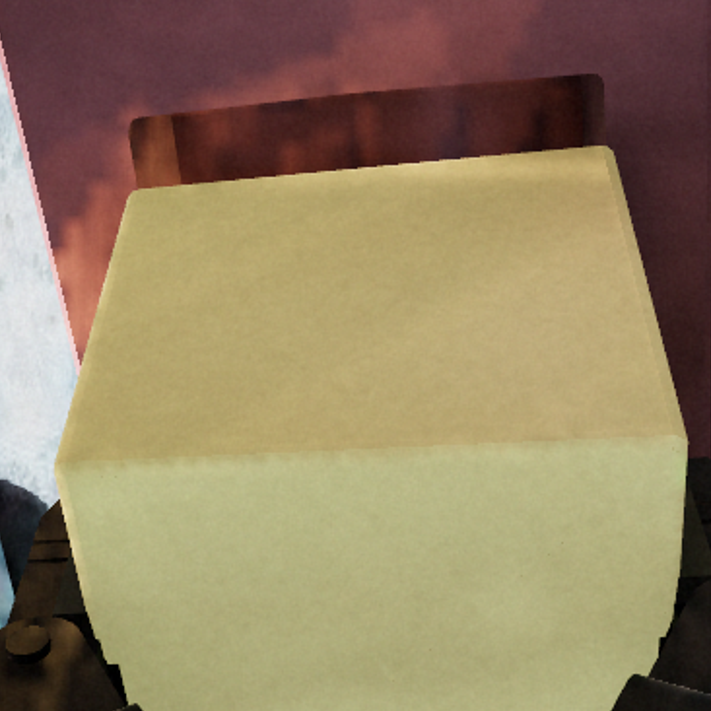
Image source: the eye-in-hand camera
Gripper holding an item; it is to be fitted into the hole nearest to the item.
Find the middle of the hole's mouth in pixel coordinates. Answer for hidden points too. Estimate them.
(381, 314)

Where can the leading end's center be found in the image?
(381, 367)

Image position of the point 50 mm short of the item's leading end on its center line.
(388, 576)

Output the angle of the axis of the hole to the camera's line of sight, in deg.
27 degrees

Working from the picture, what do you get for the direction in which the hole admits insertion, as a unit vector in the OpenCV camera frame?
[0.00, -0.51, 0.86]

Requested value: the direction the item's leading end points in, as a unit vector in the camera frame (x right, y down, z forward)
[-0.03, -0.59, 0.81]

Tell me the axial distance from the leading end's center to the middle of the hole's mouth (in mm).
7 mm

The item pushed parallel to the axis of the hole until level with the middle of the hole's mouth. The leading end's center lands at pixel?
(382, 348)

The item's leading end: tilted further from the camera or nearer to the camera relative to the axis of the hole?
nearer

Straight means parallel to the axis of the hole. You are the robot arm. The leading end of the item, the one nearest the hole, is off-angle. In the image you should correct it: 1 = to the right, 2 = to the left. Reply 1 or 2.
1

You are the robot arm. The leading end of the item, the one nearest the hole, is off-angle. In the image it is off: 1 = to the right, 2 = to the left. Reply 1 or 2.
2

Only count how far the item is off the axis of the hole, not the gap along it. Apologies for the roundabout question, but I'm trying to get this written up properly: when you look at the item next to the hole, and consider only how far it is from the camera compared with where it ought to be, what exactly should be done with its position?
Move it closer to the camera

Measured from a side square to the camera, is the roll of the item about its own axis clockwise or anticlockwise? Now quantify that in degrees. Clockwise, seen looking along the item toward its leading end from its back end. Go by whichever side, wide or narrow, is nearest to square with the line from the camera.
anticlockwise, 3 degrees

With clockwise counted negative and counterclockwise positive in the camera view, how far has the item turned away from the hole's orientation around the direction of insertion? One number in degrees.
-2°

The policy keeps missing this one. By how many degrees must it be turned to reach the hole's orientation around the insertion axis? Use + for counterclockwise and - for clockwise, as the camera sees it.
2°

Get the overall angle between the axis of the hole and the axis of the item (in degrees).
6 degrees
